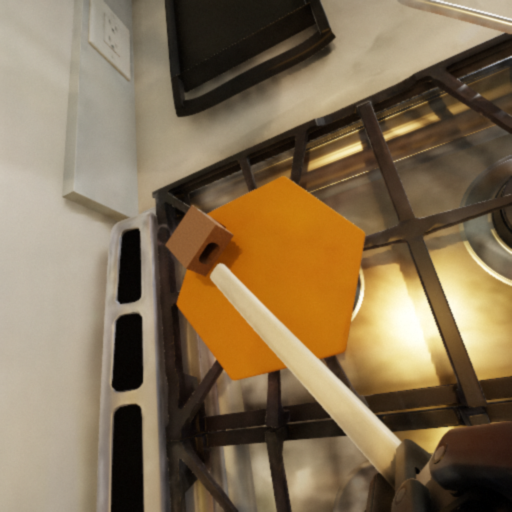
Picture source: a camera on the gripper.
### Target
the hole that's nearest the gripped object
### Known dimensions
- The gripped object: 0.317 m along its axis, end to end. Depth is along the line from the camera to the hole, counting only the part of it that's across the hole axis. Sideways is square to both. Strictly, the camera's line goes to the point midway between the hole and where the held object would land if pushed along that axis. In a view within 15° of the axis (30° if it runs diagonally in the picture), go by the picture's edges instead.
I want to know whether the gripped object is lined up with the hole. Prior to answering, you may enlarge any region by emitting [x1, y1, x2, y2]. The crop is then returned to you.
[160, 210, 260, 310]
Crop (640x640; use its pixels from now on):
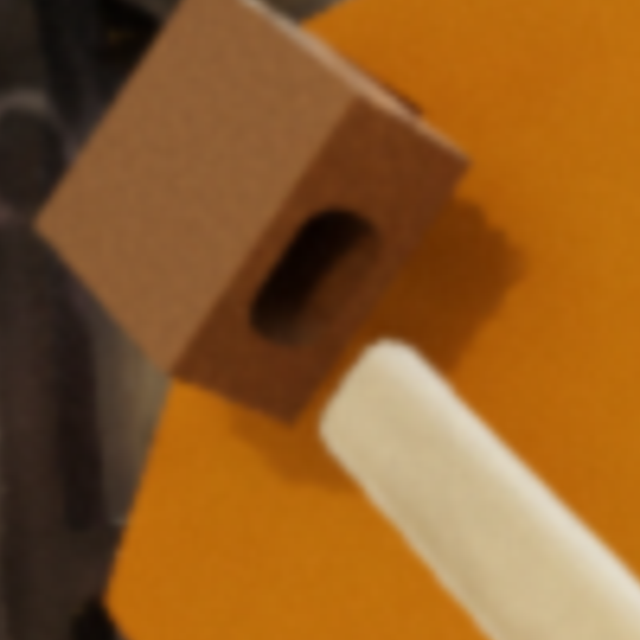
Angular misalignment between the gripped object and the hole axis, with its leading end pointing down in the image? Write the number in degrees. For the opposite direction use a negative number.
-1
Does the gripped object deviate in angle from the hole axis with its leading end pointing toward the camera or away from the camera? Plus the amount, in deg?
Away, 1 deg
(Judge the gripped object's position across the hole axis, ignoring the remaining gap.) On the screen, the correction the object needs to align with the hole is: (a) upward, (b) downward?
(a) upward
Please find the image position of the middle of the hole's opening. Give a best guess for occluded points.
(316, 278)
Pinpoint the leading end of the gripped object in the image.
(358, 385)
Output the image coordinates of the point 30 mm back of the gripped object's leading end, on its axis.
(485, 519)
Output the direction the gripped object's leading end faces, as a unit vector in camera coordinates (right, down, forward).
[-0.55, -0.46, 0.69]
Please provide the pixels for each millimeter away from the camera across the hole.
6.0
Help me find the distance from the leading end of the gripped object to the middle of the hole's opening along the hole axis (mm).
19.9 mm
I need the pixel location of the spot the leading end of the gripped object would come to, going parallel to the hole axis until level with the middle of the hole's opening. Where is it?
(282, 309)
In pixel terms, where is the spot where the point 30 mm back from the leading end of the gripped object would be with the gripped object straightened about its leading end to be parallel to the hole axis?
(491, 518)
